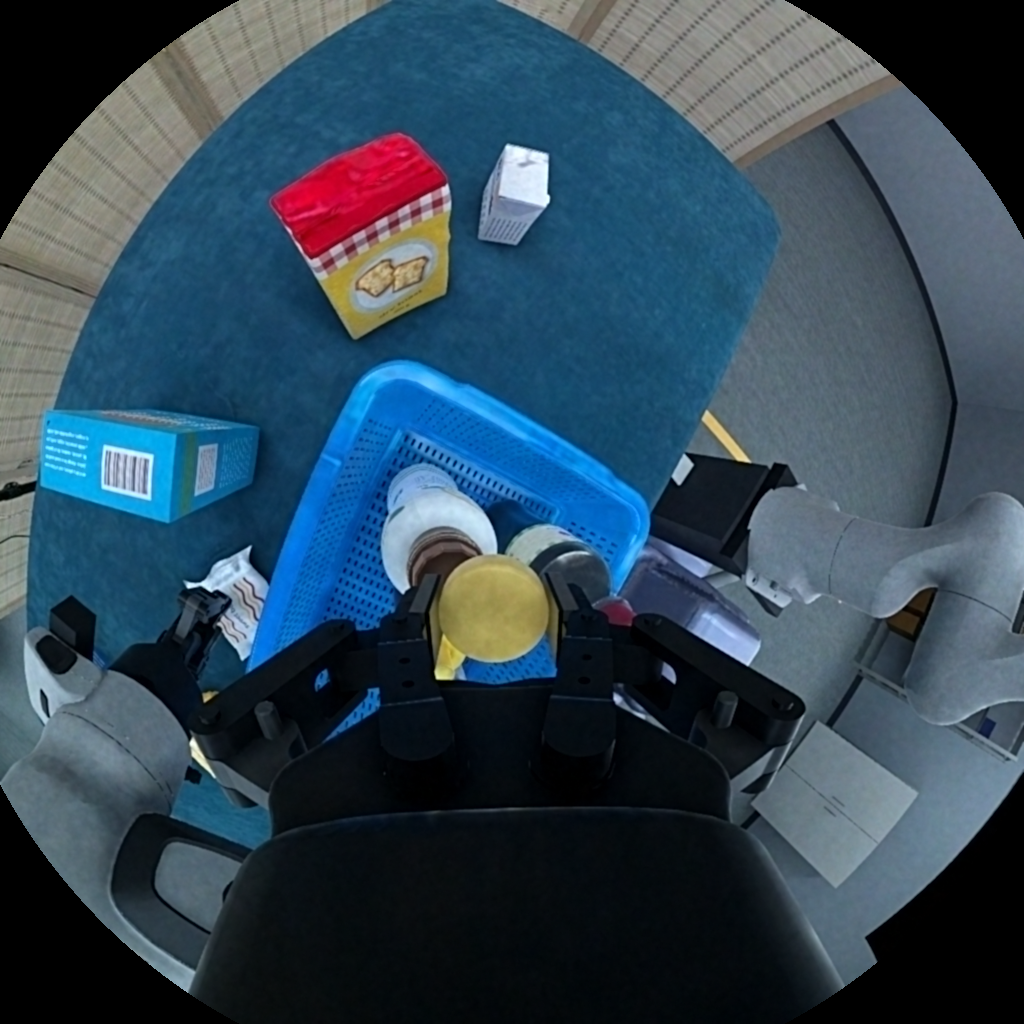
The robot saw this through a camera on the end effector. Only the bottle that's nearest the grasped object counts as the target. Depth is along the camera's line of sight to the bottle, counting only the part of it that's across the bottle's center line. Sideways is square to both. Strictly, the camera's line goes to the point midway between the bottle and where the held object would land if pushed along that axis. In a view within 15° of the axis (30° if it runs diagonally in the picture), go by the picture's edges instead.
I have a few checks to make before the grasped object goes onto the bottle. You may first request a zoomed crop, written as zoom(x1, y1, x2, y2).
zoom(380, 430, 620, 670)
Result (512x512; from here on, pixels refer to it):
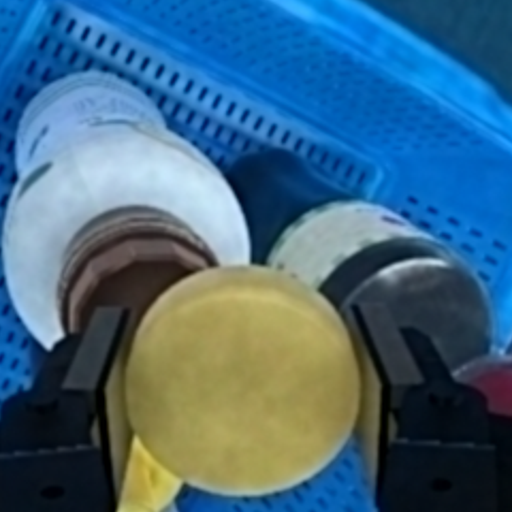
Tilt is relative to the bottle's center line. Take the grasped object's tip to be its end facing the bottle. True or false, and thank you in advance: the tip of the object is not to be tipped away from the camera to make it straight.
True
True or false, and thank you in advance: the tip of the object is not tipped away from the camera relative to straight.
False
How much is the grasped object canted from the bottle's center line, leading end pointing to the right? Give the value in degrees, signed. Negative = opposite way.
12
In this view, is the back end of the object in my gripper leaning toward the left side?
Yes
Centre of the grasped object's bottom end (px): (242, 366)
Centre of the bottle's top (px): (152, 330)
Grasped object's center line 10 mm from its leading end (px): (242, 390)
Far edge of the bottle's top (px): (183, 395)
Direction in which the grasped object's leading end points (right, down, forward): [-0.04, -0.21, 0.98]
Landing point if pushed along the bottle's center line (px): (212, 313)
